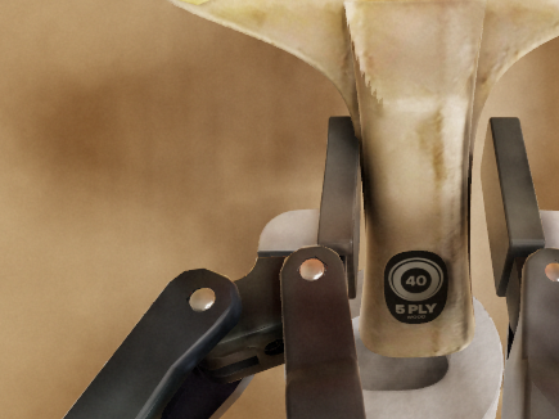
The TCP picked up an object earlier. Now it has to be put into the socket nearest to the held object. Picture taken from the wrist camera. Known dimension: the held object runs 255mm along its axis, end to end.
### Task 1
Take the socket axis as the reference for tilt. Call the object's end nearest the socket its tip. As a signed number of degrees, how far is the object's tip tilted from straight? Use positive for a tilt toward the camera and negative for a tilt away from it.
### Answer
+5°
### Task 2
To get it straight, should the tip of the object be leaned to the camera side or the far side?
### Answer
Lean it 5° to the far side.
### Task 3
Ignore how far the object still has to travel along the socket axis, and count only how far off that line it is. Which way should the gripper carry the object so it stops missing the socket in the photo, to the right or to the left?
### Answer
It should carry it to the left.
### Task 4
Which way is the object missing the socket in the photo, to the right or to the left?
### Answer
It's missing it to the right.
